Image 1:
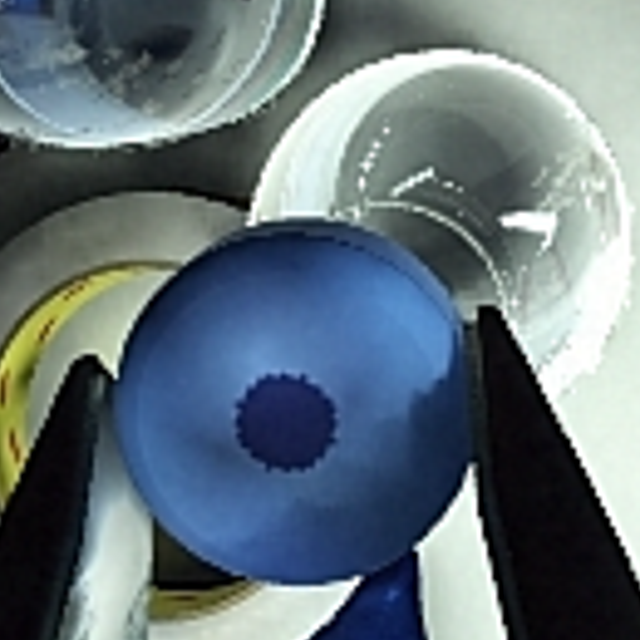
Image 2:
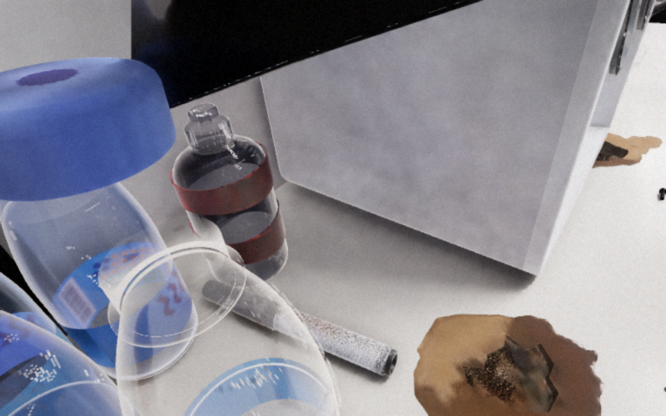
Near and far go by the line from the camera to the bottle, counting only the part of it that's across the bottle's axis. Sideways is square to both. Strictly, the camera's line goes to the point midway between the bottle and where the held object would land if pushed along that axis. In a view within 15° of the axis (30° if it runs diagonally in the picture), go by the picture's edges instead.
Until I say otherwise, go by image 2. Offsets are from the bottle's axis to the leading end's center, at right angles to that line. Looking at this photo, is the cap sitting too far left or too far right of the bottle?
It's sitting too far left.

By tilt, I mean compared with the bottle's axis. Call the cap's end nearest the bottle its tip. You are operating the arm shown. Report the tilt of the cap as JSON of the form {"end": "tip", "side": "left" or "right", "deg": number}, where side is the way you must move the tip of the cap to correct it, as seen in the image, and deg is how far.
{"end": "tip", "side": "right", "deg": 4}

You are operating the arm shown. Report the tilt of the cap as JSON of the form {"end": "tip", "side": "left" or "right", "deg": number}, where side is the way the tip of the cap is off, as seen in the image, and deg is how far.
{"end": "tip", "side": "left", "deg": 4}

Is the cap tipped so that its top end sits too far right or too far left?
right

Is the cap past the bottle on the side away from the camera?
No

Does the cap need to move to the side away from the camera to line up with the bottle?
Yes
